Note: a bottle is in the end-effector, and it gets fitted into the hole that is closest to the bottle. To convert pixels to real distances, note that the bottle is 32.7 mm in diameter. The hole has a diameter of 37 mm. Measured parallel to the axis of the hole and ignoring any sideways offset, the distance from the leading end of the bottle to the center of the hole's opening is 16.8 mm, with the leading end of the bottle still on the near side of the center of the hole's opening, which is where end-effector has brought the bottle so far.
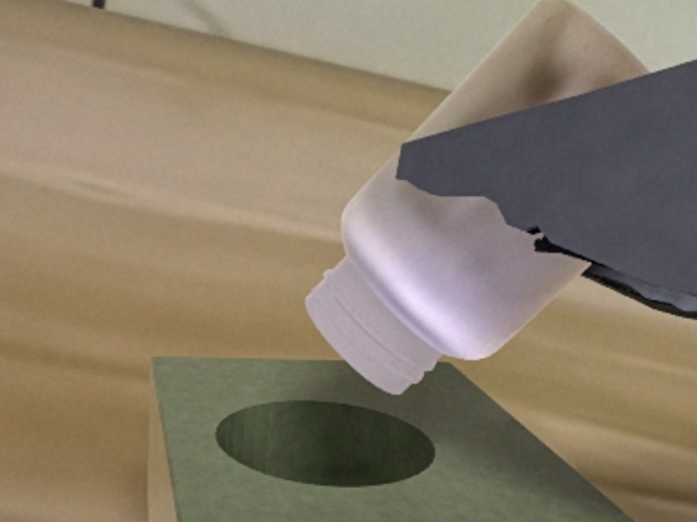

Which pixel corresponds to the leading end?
(354, 344)

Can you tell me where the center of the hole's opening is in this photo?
(326, 438)

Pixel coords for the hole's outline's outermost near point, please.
(320, 485)

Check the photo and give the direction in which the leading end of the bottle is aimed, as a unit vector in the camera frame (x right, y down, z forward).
[-0.69, 0.66, 0.30]

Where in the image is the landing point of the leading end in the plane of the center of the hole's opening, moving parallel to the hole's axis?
(344, 440)

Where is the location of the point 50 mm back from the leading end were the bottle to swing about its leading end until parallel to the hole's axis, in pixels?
(391, 7)

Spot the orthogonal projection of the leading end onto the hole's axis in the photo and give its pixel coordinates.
(335, 343)

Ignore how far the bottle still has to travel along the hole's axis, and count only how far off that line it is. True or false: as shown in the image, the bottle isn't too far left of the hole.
True

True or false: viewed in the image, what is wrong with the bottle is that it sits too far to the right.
True

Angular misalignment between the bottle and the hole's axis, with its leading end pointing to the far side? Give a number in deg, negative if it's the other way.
3

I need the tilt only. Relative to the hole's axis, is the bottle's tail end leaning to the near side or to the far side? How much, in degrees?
near side, 3 deg
